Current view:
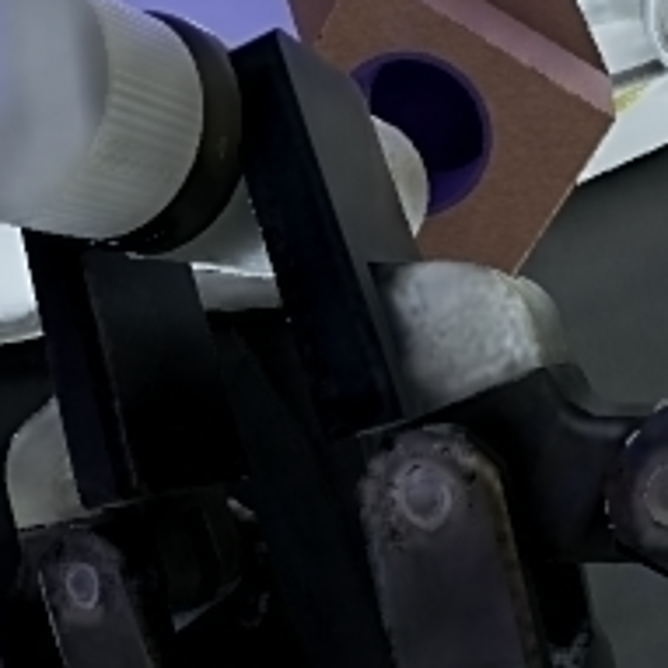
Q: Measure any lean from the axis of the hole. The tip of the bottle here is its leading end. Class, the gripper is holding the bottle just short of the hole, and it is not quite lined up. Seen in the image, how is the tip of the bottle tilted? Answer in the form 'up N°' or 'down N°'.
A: down 21°
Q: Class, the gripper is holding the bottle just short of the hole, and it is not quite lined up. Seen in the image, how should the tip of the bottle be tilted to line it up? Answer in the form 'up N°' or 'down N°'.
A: up 21°
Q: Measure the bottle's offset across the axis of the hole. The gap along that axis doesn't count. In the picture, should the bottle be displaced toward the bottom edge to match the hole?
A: No
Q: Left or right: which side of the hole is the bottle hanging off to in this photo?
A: left
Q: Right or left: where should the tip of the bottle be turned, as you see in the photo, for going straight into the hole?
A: left
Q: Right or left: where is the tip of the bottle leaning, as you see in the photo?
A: right
